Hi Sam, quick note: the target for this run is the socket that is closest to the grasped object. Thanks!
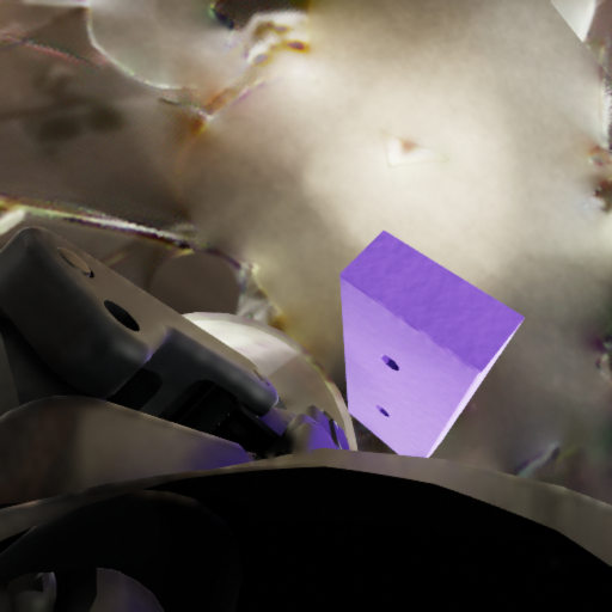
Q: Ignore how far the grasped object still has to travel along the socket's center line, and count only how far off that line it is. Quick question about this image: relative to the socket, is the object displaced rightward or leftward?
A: It's displaced leftward.
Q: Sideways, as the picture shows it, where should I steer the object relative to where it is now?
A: Further right
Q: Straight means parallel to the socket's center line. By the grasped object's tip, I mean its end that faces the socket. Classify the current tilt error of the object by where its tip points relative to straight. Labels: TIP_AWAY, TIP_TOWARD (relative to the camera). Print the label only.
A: TIP_TOWARD
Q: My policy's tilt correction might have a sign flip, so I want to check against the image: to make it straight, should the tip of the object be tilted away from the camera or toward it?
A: The tip should be tilted away from the camera.
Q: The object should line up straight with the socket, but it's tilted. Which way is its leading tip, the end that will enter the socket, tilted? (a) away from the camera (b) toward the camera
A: b
